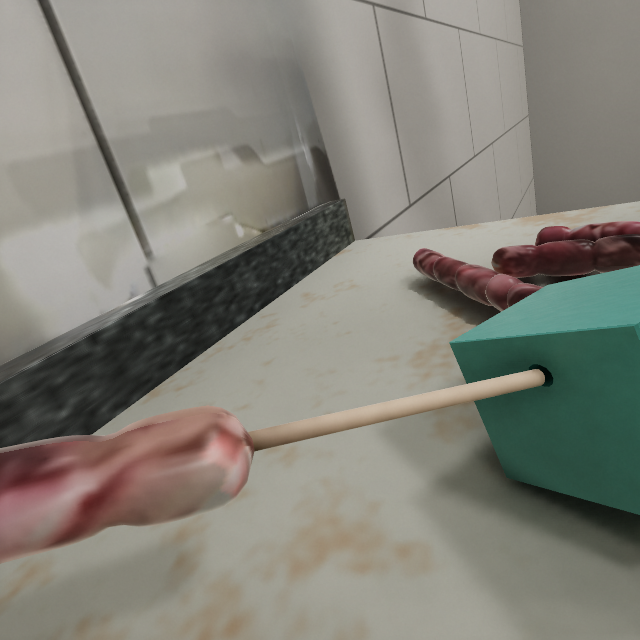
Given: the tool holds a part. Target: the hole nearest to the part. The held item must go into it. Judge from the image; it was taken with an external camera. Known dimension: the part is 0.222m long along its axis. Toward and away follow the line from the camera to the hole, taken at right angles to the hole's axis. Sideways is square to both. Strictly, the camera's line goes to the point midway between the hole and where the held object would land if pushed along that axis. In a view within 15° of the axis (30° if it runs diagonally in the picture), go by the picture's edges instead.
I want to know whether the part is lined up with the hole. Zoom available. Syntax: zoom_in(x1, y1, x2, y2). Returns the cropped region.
zoom_in(430, 330, 600, 500)
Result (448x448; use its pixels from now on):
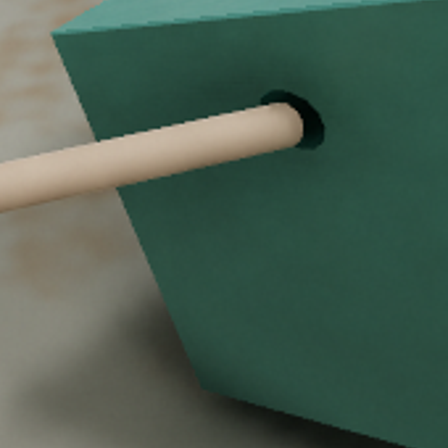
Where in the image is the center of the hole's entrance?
x=291, y=119
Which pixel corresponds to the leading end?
x=290, y=123
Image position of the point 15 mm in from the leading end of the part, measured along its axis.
x=155, y=155
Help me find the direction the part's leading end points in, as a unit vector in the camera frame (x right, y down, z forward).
[0.95, -0.16, 0.27]
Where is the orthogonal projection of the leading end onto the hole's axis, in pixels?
x=272, y=133
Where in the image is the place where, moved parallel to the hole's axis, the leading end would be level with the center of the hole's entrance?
x=309, y=109
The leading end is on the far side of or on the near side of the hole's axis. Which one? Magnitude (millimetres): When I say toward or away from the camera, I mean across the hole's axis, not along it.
near side, 3 mm
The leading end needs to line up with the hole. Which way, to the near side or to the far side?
far side
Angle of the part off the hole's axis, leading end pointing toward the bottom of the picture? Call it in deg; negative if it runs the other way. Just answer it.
+17
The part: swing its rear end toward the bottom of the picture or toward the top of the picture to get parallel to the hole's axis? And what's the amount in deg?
down, 17°
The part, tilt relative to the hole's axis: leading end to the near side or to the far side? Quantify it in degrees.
0°
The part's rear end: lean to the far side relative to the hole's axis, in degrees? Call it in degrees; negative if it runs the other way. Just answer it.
0
